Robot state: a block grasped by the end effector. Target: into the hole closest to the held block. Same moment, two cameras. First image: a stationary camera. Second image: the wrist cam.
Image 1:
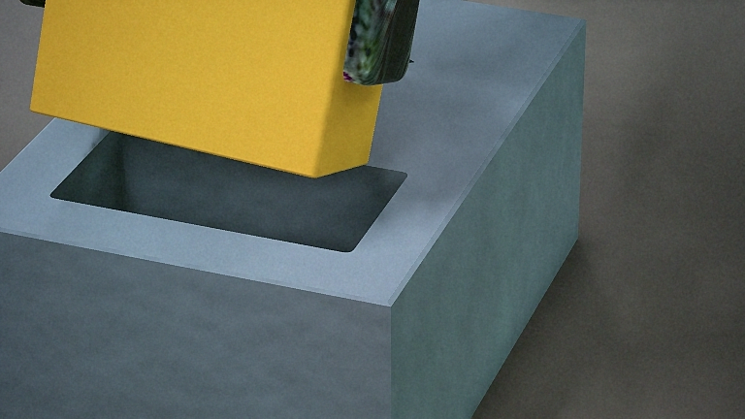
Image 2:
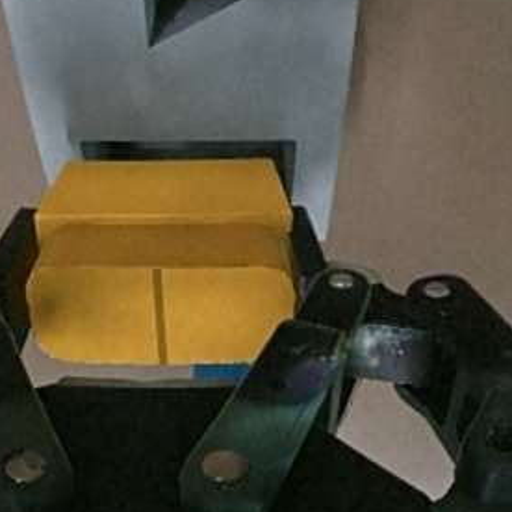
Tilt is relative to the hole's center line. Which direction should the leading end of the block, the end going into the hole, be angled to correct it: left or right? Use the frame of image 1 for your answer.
right
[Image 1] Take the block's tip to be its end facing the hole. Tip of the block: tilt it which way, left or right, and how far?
12° to the right
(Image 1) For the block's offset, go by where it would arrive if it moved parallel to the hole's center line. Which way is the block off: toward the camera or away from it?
Away from the camera, 1.2 mm.
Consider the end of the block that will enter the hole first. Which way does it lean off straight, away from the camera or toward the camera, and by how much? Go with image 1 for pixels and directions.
Toward the camera, 19°
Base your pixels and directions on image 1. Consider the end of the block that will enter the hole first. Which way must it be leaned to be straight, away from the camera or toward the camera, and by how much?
Away from the camera, 19°
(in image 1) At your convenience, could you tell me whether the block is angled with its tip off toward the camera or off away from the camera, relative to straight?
Toward
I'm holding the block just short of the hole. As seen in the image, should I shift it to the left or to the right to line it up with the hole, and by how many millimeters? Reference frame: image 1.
To the right, 5.6 mm
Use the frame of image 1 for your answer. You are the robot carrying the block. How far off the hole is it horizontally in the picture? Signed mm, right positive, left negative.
-5.6 mm
